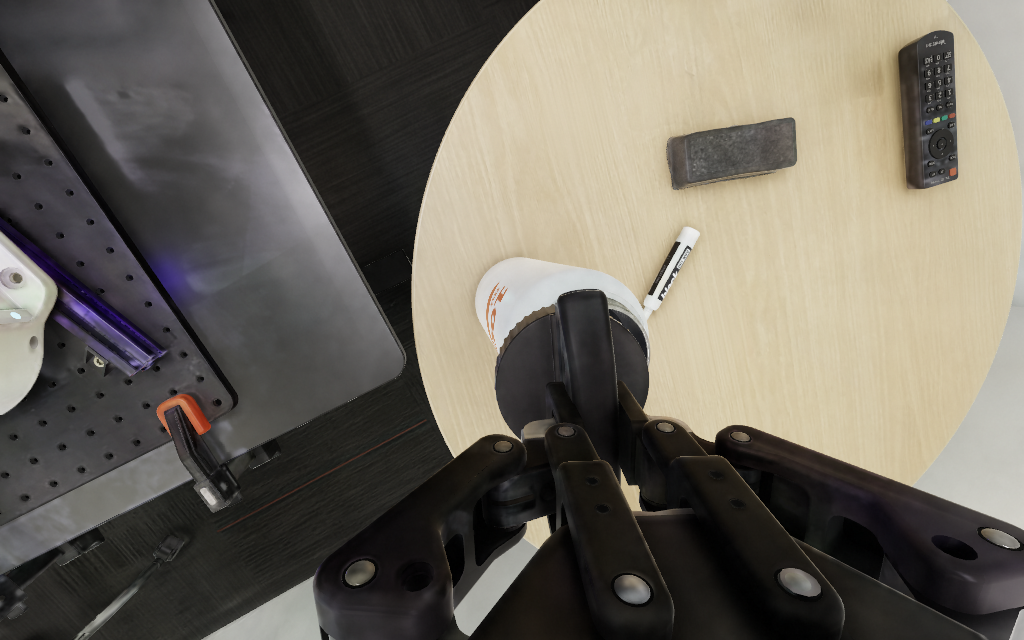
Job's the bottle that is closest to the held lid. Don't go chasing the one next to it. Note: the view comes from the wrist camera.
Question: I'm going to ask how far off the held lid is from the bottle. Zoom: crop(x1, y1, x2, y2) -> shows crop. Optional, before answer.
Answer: crop(390, 170, 730, 510)
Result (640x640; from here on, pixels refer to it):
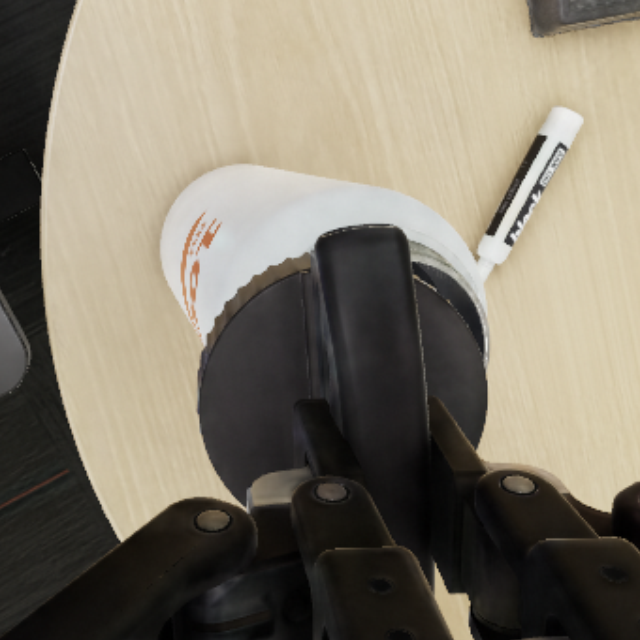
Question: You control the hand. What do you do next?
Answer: Tilt the held lid's rear end 8° right, pivoting on its leading end. Move the held lid 24.2 mm right. Then push it straight on.
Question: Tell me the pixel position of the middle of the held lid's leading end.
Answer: [329, 379]
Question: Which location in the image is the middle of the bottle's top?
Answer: [396, 355]
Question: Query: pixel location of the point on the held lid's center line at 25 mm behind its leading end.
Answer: [347, 411]
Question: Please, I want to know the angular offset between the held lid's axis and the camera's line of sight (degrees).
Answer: 20
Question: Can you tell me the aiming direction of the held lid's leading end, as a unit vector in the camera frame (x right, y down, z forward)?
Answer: [-0.04, -0.18, 0.98]
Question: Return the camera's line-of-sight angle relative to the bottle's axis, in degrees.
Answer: 26
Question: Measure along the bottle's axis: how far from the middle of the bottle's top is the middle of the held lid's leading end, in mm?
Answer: 15.9 mm
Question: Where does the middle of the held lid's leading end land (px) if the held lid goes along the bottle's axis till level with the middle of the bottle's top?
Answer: [312, 362]
